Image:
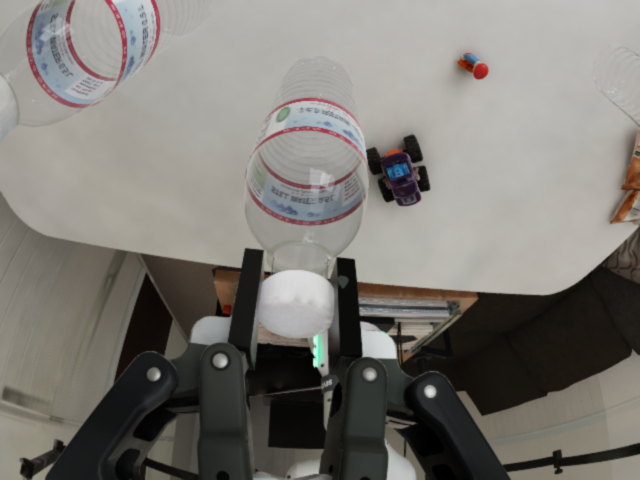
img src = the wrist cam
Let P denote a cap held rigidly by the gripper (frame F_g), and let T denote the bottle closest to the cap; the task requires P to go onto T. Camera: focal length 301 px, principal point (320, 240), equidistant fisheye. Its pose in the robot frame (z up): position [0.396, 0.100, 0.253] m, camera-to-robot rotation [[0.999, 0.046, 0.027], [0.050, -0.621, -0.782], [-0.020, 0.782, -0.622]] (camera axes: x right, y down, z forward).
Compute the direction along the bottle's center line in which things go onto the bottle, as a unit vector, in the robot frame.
[0.00, 0.00, -1.00]
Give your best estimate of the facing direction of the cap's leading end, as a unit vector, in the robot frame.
[-0.02, -0.17, -0.98]
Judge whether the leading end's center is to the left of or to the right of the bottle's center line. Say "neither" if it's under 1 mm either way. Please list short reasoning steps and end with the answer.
Leading end at (297, 294), bottle at (298, 283)
Gap along the axis ≈ 5.8 mm
Pushed straight on, it lands at (298, 281)
Its miss has a component of 0.8 px to the left
Scale that way ≈ 2.59 px/mm
Offset = 0.8 / 2.59 = 0.3 mm
=> neither
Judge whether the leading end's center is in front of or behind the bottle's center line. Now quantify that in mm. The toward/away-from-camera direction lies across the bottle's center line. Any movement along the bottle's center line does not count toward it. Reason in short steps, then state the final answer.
Leading end at (297, 294), bottle at (298, 283)
Gap along the axis ≈ 5.8 mm
Pushed straight on, it lands at (298, 281)
Its miss has a component of 2.0 px toward the viewer
Scale that way ≈ 1.3 px/mm
Offset = 2.0 / 1.3 = 1.5 mm
=> 1.5 mm in front
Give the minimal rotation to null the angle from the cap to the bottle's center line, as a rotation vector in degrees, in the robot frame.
[10, -1, 0]
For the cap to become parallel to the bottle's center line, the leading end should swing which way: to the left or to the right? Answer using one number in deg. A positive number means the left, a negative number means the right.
-1
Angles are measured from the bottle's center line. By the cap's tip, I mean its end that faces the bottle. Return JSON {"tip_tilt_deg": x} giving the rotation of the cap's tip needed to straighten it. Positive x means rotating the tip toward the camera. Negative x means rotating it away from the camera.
{"tip_tilt_deg": 10}
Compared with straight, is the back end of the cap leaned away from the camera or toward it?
Toward the camera
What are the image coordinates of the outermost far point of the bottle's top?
(297, 296)
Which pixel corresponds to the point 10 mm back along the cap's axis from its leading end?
(296, 316)
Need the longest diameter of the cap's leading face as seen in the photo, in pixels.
76
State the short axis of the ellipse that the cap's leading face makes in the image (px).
46
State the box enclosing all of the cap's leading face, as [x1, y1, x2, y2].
[259, 268, 335, 315]
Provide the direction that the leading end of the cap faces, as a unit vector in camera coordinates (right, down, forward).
[-0.01, -0.67, 0.75]
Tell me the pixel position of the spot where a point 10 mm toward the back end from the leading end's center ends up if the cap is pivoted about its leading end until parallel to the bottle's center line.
(295, 319)
